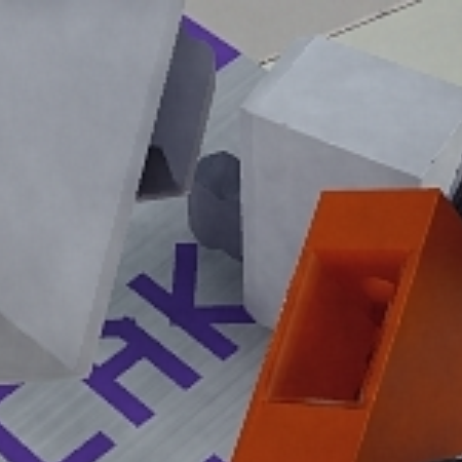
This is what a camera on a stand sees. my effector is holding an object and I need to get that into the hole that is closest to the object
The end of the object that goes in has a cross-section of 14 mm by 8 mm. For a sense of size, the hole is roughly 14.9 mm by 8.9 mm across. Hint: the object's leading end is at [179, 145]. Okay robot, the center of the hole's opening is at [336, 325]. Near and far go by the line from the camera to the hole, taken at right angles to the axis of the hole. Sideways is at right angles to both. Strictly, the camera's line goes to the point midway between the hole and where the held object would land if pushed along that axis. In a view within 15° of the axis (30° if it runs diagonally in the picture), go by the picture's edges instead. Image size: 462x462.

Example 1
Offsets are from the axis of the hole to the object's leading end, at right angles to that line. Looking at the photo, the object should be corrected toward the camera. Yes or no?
Yes
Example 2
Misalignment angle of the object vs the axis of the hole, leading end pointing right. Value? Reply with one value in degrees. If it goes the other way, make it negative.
-1
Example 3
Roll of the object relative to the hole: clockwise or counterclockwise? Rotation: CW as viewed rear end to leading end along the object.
counterclockwise
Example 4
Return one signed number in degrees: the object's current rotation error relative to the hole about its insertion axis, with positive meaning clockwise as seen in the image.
-7
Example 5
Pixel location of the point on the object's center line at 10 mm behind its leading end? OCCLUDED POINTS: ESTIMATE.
[116, 77]
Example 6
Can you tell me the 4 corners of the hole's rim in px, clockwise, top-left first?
[315, 254], [403, 254], [358, 402], [269, 396]
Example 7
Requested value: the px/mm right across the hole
10.2
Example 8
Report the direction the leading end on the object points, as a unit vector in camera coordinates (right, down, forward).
[0.52, 0.43, 0.74]
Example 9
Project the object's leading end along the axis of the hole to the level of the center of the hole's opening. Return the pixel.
[331, 305]
